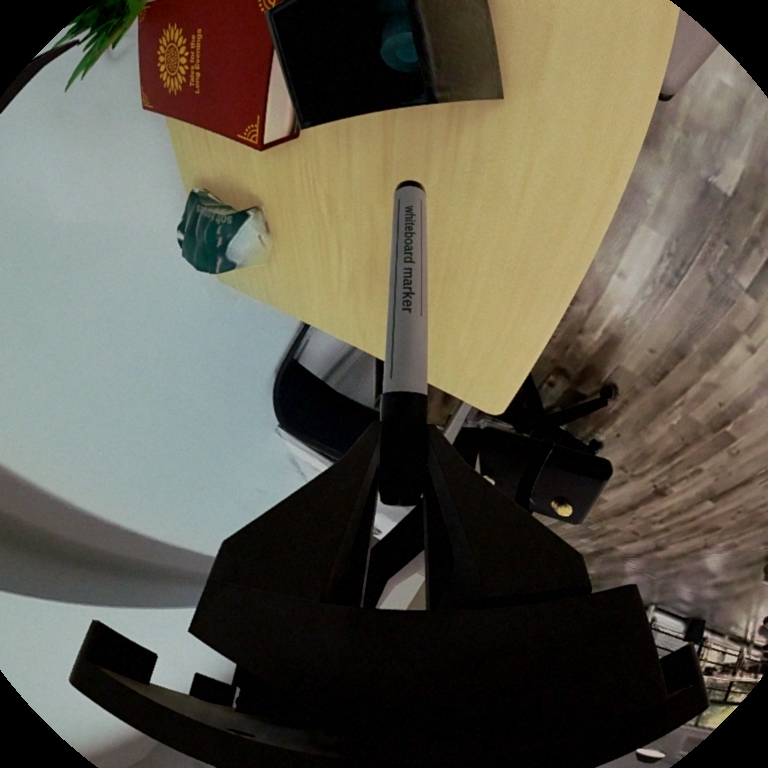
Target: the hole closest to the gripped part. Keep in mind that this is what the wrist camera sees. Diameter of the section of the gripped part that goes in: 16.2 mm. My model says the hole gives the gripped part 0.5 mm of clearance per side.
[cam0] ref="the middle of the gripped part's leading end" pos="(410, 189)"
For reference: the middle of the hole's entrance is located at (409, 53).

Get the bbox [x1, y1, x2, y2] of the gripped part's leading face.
[395, 178, 425, 199]

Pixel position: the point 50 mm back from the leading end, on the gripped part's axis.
(408, 269)

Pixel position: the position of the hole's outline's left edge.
(396, 53)

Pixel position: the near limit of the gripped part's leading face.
(410, 178)

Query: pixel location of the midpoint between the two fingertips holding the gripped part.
(403, 435)

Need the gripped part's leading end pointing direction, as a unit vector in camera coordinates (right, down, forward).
[0.05, -0.97, 0.23]

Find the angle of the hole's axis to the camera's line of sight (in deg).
33°

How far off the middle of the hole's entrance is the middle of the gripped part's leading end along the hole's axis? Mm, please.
121.7 mm

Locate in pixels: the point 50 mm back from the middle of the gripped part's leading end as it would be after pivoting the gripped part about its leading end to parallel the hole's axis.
(409, 281)

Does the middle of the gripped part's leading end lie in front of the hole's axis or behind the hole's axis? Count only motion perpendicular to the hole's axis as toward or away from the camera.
behind

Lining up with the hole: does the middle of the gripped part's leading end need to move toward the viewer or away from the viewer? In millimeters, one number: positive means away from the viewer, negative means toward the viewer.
-3.7

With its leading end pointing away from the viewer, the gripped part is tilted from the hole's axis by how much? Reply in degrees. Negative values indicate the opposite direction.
14

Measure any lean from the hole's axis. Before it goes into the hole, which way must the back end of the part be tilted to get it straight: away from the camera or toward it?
The back end must be tilted 14° away from the camera.

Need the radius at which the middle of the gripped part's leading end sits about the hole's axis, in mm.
3.7 mm
